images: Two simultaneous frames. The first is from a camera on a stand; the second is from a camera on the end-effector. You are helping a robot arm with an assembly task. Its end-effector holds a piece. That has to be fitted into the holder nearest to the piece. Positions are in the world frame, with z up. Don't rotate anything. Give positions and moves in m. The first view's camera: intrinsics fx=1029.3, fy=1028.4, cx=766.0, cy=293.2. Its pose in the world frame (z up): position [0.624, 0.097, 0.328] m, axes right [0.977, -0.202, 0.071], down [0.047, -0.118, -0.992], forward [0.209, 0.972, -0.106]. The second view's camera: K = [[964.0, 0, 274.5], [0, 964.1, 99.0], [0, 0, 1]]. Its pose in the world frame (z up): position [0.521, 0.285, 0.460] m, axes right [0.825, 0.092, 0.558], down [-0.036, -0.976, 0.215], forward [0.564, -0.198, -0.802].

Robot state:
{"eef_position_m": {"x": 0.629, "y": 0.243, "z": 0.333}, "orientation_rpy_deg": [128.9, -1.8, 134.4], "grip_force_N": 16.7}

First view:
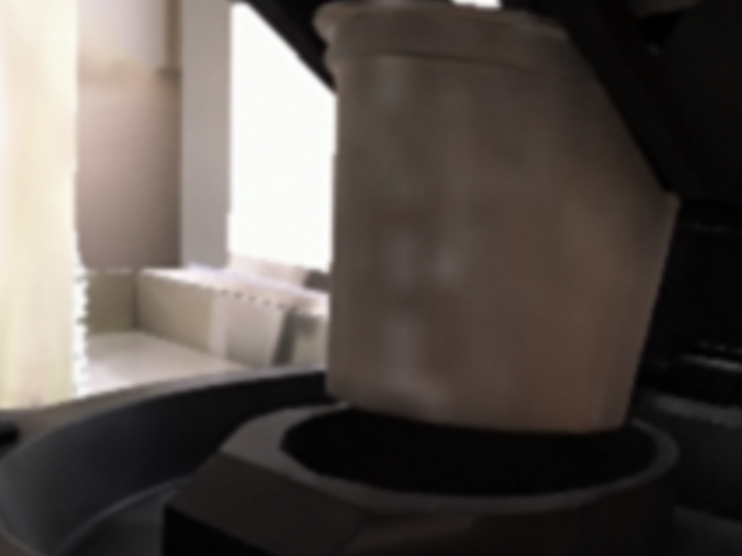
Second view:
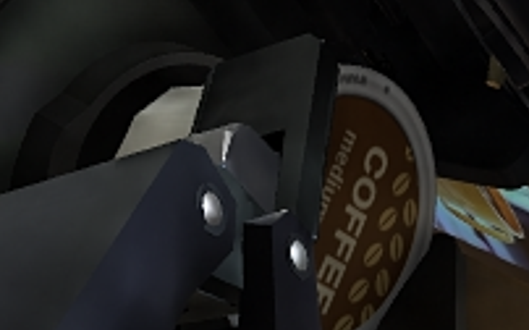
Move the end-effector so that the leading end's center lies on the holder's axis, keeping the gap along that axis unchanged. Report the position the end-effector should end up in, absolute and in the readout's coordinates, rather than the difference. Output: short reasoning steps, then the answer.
Now at {"x": 0.629, "y": 0.243, "z": 0.333}
Move by {"x": 0.000, "y": -0.001, "z": 0.000}
x: 0.629 + 0.000 = 0.629
y: 0.243 - 0.001 = 0.242
z: 0.333 + 0.000 = 0.333
=> {"x": 0.629, "y": 0.242, "z": 0.333}
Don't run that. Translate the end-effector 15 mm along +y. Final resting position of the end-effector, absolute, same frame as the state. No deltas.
{"x": 0.629, "y": 0.258, "z": 0.333}
